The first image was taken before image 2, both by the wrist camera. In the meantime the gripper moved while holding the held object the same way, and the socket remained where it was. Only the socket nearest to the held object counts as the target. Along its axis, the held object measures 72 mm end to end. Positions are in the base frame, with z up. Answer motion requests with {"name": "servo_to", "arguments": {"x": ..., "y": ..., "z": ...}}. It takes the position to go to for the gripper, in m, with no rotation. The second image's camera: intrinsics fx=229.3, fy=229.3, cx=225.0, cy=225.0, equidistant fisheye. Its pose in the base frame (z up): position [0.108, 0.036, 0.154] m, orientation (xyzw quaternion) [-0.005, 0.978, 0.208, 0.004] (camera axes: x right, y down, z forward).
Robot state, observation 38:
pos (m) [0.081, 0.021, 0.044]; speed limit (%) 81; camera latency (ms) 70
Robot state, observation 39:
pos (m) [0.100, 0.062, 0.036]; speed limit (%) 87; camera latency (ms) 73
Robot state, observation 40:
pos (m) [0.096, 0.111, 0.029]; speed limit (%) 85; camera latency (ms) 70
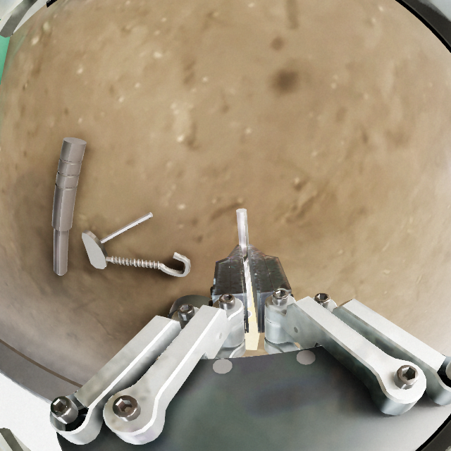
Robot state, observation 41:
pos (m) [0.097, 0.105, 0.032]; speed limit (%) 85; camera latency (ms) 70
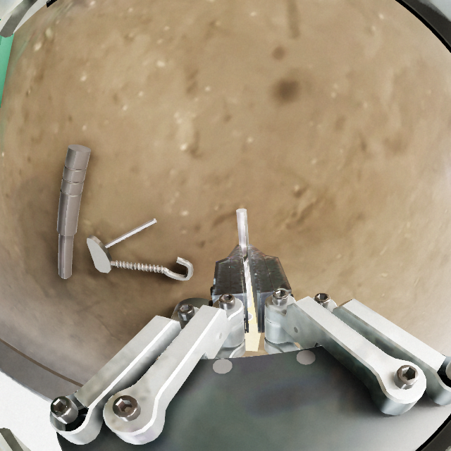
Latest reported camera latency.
70 ms
